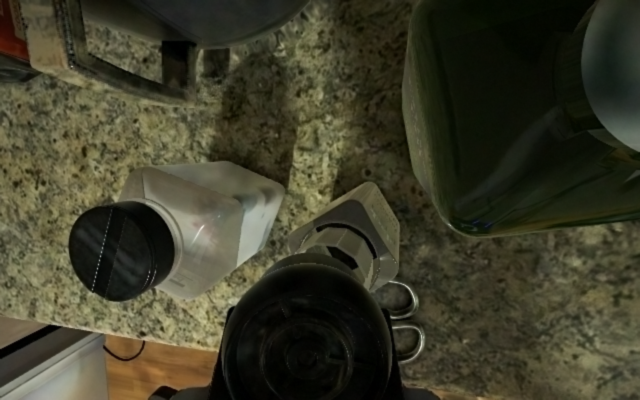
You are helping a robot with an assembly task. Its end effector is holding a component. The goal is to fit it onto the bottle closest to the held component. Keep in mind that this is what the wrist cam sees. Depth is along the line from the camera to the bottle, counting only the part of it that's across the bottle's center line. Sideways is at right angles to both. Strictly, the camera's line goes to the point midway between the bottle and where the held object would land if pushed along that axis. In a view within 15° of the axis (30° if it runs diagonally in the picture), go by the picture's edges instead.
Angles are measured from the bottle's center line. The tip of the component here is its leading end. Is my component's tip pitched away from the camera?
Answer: Yes.

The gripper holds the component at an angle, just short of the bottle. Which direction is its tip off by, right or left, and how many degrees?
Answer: Left, 11 degrees

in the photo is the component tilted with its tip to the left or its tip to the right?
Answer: left
